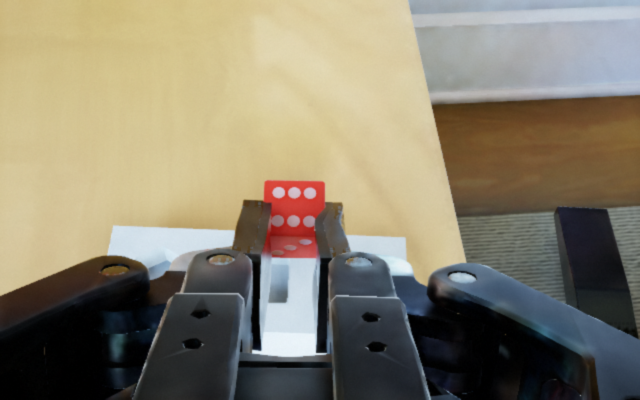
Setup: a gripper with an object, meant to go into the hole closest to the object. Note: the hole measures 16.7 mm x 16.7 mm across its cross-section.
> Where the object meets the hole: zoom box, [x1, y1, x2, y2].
[180, 130, 410, 360]
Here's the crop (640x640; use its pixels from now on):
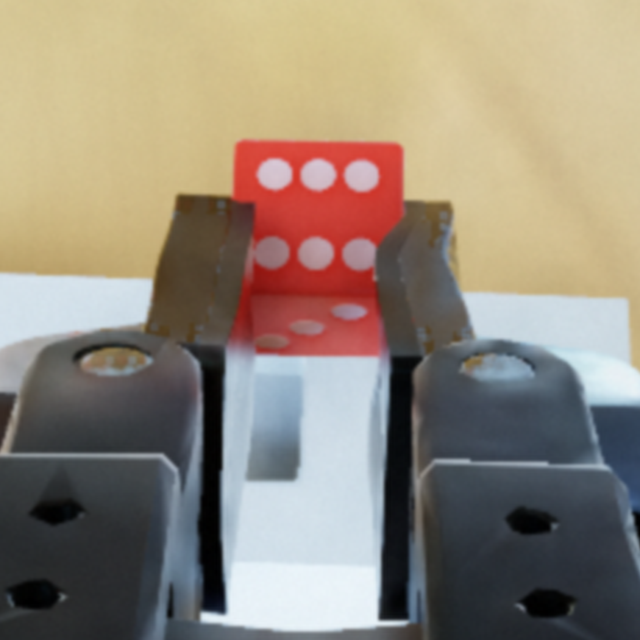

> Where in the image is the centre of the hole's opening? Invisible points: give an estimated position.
[221, 405]

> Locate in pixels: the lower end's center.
[318, 284]

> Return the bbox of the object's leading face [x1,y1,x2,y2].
[234, 210, 399, 360]

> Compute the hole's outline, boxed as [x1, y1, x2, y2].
[132, 330, 306, 482]

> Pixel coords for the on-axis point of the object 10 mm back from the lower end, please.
[317, 238]

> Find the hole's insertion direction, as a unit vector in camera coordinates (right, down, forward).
[-0.03, 0.53, 0.85]

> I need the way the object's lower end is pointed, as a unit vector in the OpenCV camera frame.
[-0.02, 0.45, 0.89]

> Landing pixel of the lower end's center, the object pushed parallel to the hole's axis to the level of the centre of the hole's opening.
[316, 414]

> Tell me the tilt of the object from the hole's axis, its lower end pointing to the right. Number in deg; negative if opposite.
1

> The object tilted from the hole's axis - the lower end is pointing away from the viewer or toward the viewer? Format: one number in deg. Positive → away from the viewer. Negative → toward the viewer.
5

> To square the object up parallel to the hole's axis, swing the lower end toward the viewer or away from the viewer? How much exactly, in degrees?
toward, 5 degrees

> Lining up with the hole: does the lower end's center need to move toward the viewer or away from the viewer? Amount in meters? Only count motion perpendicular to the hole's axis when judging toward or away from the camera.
away, 0.0015 m

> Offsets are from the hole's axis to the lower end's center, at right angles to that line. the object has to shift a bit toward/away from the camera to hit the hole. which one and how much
away, 1.5 mm

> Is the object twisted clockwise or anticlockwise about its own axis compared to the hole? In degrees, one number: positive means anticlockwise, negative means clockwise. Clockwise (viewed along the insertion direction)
1

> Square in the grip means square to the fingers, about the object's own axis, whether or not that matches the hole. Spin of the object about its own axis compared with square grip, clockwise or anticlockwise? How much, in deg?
0 degrees

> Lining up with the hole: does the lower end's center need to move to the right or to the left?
left

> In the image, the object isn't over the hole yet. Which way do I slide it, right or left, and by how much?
Left, 9.8 mm

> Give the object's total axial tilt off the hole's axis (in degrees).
6 degrees
